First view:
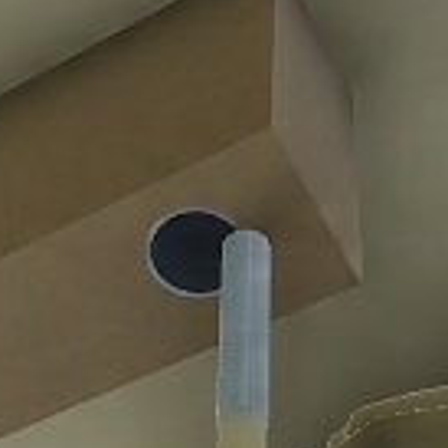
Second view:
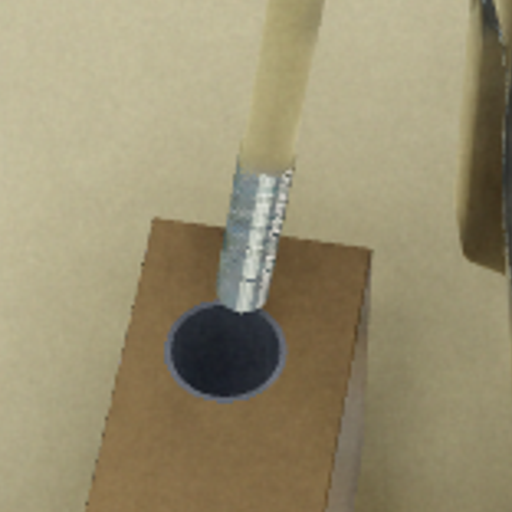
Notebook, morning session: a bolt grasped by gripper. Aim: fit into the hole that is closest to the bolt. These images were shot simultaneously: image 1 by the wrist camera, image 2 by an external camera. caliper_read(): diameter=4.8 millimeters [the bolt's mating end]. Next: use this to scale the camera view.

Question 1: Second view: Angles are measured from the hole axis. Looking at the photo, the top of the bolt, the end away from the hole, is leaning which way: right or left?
right

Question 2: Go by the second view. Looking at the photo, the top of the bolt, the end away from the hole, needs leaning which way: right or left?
left

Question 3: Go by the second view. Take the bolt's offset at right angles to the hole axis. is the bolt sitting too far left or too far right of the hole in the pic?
too far right

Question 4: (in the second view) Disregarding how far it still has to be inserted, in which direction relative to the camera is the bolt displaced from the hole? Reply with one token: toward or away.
away

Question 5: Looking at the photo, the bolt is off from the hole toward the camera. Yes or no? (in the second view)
No

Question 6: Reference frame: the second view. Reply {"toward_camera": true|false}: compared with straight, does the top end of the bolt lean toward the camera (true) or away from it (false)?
{"toward_camera": true}

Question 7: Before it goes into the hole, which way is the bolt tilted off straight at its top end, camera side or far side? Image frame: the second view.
Camera side

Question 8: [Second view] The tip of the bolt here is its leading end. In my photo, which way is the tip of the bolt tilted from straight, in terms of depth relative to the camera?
Away from the camera
